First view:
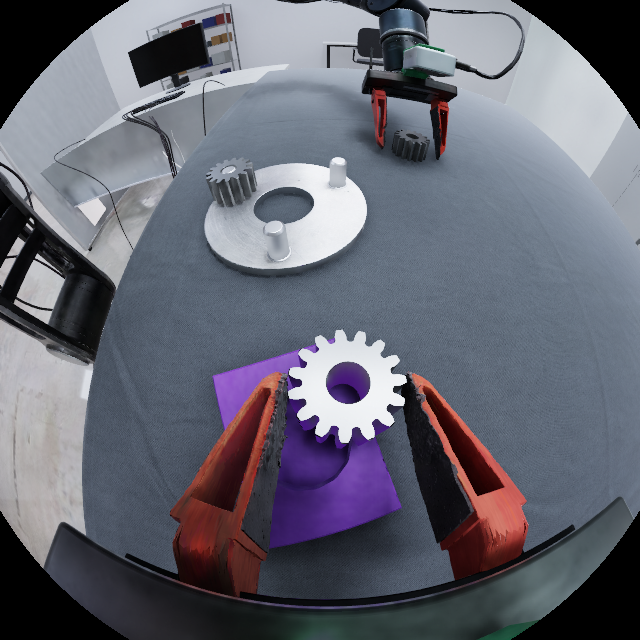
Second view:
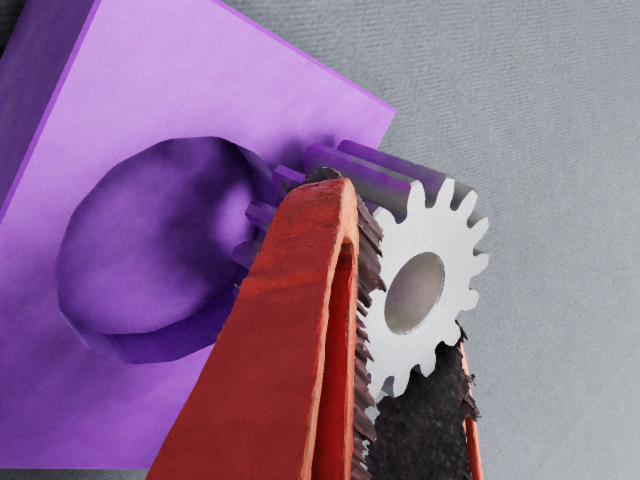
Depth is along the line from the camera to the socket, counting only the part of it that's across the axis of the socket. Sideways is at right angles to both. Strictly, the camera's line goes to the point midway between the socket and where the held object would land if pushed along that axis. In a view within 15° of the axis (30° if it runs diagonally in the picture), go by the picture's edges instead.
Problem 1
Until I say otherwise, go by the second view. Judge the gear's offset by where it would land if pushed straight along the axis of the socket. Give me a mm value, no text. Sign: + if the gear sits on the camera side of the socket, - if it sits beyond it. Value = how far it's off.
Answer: -19.2
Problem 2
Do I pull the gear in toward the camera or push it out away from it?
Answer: Pull it in toward the camera, 19.2 mm.
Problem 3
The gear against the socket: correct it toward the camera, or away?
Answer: toward the camera
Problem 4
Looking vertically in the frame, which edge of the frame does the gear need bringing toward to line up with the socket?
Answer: The bottom edge
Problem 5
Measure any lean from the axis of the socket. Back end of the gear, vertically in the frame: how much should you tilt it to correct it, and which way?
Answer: 7°, down
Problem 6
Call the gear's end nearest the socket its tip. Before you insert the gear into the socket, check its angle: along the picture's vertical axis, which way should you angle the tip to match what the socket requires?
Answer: Up
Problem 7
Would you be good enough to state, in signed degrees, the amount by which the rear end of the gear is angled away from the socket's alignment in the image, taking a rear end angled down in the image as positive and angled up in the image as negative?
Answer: -7°
